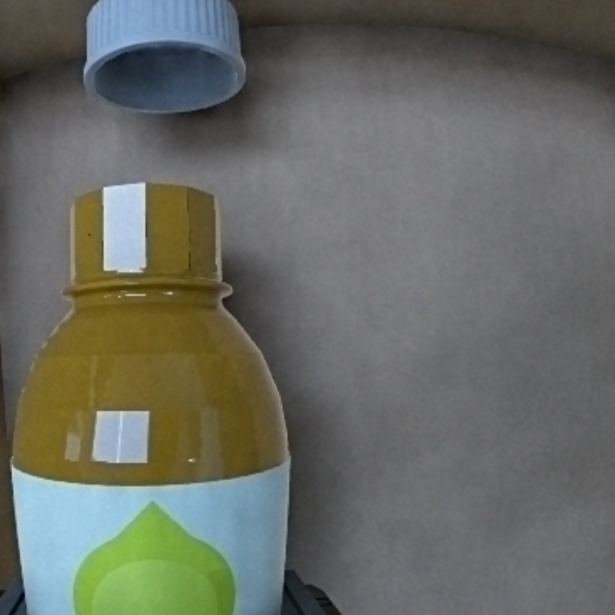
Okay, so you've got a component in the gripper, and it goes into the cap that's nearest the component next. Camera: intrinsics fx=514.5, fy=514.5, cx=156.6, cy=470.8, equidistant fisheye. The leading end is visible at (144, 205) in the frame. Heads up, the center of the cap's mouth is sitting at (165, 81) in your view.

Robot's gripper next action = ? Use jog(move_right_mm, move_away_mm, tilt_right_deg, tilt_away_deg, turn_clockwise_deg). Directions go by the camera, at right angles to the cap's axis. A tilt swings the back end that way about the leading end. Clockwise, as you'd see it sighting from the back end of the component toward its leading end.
jog(6.1, 3.3, 1, 1, 0)
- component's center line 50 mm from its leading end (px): (149, 411)
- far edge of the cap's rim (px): (164, 110)
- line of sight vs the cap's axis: 61 deg
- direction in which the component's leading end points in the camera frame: [-0.02, -0.97, -0.23]
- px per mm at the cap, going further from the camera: 1.7
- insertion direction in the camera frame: [-0.03, -0.97, -0.24]
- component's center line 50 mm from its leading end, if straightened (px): (151, 410)
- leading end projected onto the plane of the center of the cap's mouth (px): (140, 76)
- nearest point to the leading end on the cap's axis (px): (170, 208)
